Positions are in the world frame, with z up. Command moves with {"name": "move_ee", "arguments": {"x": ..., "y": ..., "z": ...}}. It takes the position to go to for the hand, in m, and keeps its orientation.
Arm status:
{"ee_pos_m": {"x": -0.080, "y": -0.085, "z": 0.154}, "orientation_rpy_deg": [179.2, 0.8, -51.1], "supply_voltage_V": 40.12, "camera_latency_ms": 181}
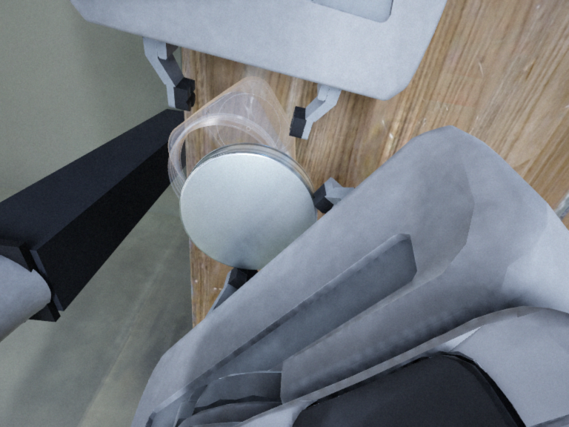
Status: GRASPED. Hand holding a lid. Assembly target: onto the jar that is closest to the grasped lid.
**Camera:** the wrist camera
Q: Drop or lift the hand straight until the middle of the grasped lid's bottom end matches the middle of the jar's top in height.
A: {"name": "move_ee", "arguments": {"x": -0.080, "y": -0.085, "z": 0.134}}
